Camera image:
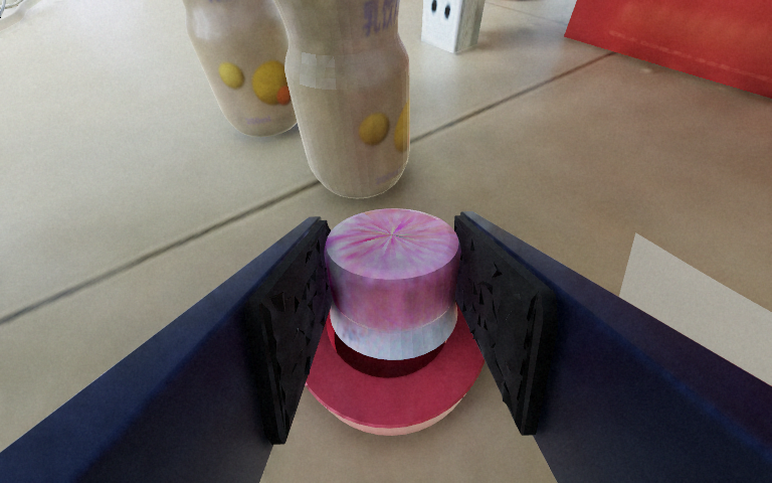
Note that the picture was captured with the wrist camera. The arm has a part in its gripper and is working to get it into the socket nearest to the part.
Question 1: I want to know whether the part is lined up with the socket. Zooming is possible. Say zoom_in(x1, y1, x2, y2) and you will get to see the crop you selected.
zoom_in(300, 220, 560, 480)
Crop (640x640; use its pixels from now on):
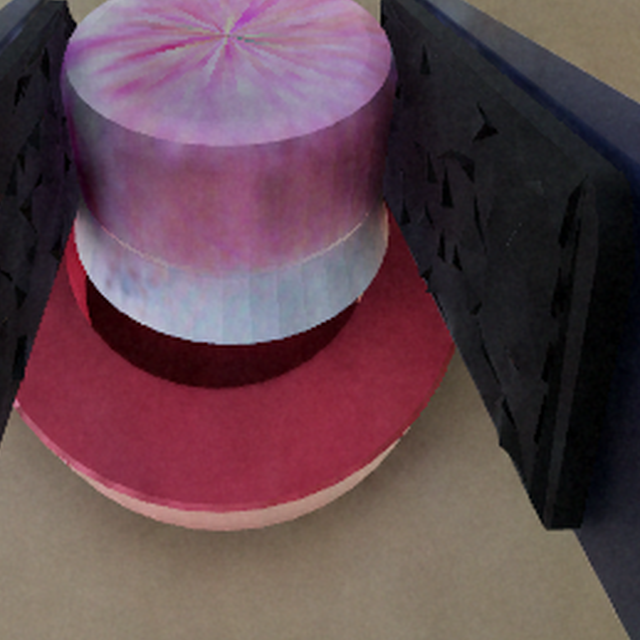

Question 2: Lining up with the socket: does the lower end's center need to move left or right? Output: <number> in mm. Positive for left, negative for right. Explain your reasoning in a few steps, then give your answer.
Lower end at [230, 208], socket at [217, 224]
Gap along the axis ≈ 8.6 mm
Pushed straight in, it lands at [232, 237]
Its miss has a component of 13.3 px right
Scale that way ≈ 7.37 px/mm
Offset = 13.3 / 7.37 = 1.8 mm
Final answer: 1.8

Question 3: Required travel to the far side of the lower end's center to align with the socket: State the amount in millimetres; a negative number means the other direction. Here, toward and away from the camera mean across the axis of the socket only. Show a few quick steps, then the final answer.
Lower end at [230, 208], socket at [217, 224]
Gap along the axis ≈ 8.6 mm
Pushed straight in, it lands at [232, 237]
Its miss has a component of 13.9 px to the near side
Scale that way ≈ 6.93 px/mm
Offset = 13.9 / 6.93 = 2.0 mm
Final answer: 2.0

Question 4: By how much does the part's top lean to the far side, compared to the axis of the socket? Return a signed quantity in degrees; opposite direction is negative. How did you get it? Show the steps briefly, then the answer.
If it were straight, the part would be seen about 26° from end-on
It's seen about 45° from end-on
Its top leans 45 - 26 = 19° to the far side, so its lower end points to the near side
Final answer: 19
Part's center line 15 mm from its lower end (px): [229, 112]
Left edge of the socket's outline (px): [65, 234]
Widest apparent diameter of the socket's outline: 307 px
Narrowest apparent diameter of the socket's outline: 288 px
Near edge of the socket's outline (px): [226, 388]
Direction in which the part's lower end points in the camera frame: [0.02, 0.84, 0.54]
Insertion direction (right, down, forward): [0.04, 0.62, 0.78]
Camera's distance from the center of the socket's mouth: 10.2 cm
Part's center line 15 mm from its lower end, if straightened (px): [228, 146]
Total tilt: 19°
